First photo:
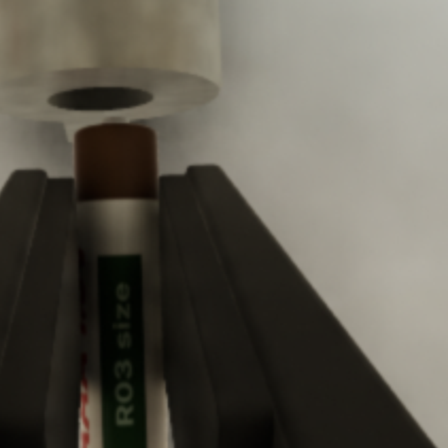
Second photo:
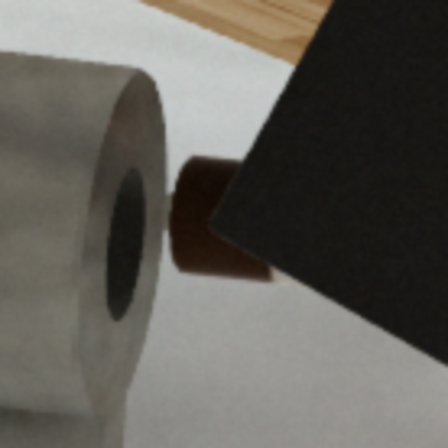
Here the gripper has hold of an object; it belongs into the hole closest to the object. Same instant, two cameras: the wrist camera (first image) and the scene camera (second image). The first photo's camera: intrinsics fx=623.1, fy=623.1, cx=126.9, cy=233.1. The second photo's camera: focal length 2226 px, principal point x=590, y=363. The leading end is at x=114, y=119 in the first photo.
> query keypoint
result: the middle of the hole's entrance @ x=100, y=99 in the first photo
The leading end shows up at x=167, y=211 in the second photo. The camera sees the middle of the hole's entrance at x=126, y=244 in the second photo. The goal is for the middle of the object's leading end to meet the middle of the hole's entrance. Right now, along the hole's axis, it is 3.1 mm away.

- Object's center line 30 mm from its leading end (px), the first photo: x=122, y=370
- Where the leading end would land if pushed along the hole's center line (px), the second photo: x=131, y=207
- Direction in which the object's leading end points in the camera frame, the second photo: [-0.99, -0.11, 0.03]
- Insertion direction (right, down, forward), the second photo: [-0.99, -0.12, 0.01]
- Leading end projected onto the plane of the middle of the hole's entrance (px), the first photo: x=113, y=94
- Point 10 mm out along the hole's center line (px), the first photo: x=104, y=180
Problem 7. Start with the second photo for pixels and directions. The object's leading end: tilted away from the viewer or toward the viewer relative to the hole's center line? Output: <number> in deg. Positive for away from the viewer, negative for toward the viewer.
+1
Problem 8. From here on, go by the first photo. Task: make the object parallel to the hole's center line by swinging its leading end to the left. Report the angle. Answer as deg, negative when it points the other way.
+1
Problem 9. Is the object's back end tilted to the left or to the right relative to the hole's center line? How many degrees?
Left, 1 degree
